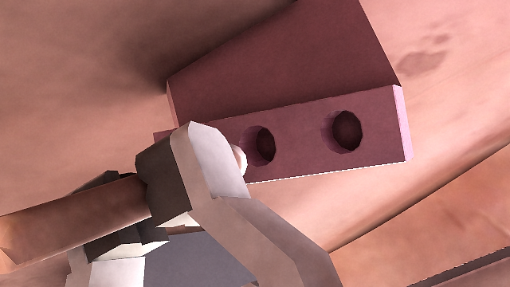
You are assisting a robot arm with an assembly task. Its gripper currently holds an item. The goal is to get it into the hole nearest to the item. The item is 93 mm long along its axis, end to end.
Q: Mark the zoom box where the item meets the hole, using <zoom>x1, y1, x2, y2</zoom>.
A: <zoom>180, 80, 310, 210</zoom>
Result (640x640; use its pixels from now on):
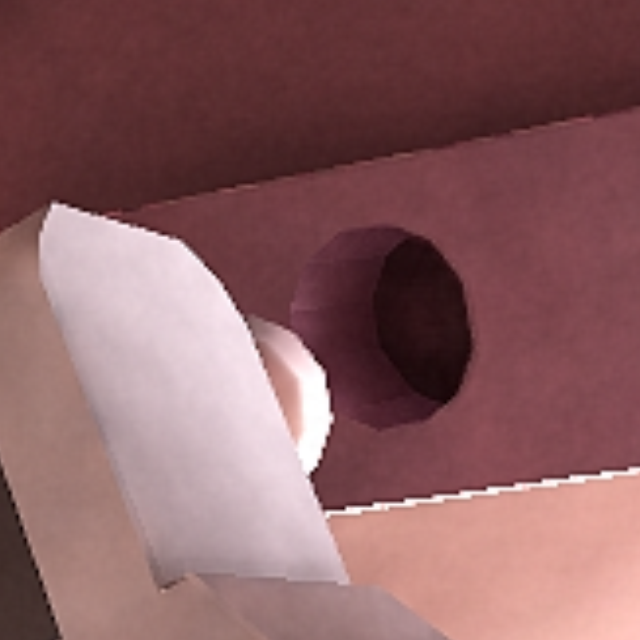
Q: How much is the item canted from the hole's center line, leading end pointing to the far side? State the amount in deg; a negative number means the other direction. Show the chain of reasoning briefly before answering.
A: If it were straight, the item would be seen about 27° from end-on
It's seen about 23° from end-on
Its back end leans 27 - 23 = 4° to the near side, so its leading end points to the far side
Answer: 4
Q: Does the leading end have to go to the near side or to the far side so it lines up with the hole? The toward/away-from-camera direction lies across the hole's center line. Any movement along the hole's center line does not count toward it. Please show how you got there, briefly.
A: Leading end at (246, 409), hole at (381, 327)
Gap along the axis ≈ 16.2 mm
Pushed straight in, it lands at (347, 387)
Its miss has a component of 45.2 px to the far side
Scale that way ≈ 13.07 px/mm
Offset = 45.2 / 13.07 = 3.5 mm
Answer: near side
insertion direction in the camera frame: [0.39, -0.06, 0.92]
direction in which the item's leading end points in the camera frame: [0.34, -0.04, 0.94]
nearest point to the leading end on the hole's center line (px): (282, 343)
